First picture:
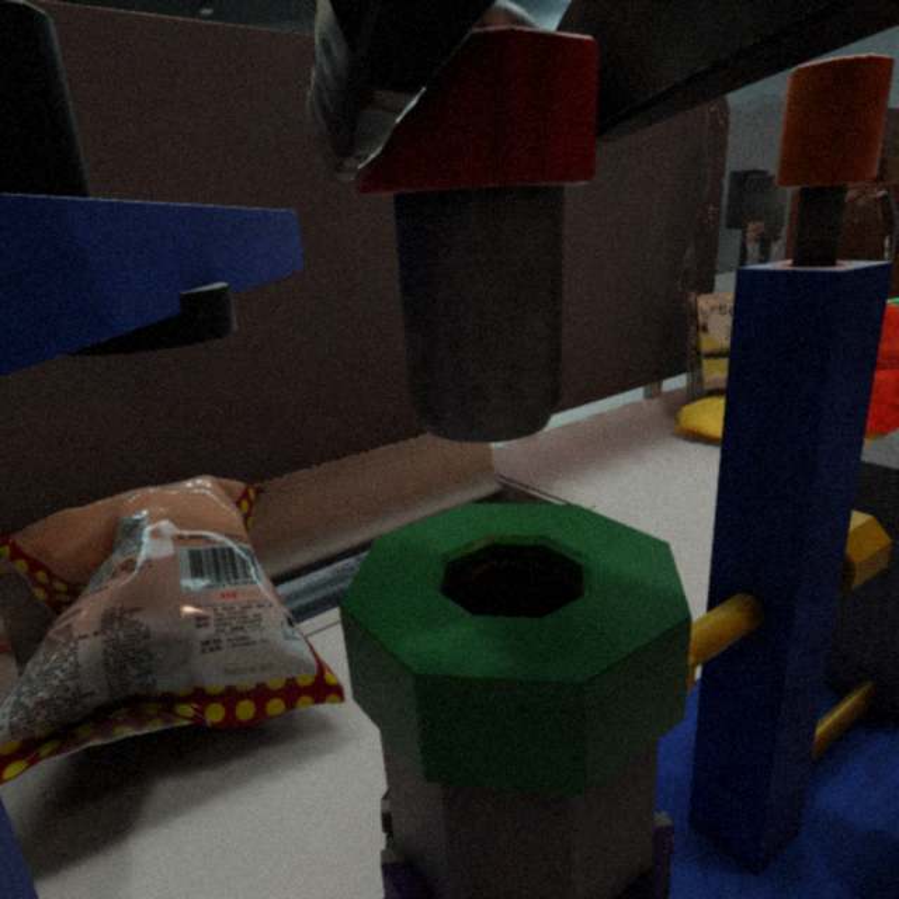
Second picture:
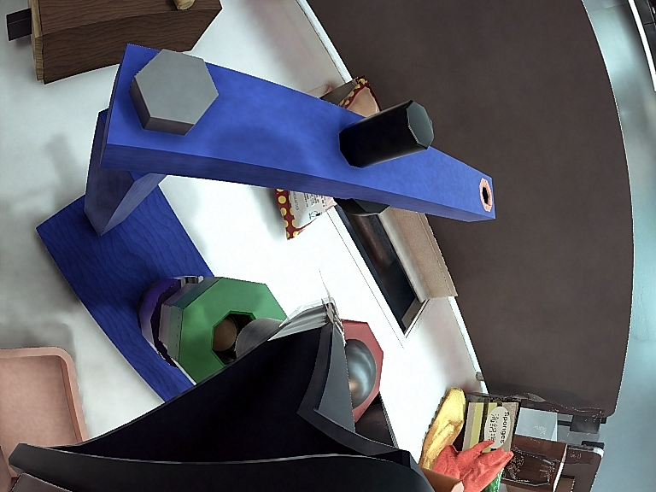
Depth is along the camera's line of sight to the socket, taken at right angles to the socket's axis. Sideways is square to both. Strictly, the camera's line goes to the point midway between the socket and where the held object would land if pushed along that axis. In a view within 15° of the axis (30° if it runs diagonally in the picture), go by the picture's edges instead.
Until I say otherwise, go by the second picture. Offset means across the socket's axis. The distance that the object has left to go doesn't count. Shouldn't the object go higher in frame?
No
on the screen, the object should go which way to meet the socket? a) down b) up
a
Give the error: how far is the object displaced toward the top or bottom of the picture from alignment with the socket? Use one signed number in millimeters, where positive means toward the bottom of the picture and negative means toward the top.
-0.6 mm
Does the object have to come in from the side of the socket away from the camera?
No
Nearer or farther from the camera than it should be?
nearer
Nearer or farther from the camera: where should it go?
farther
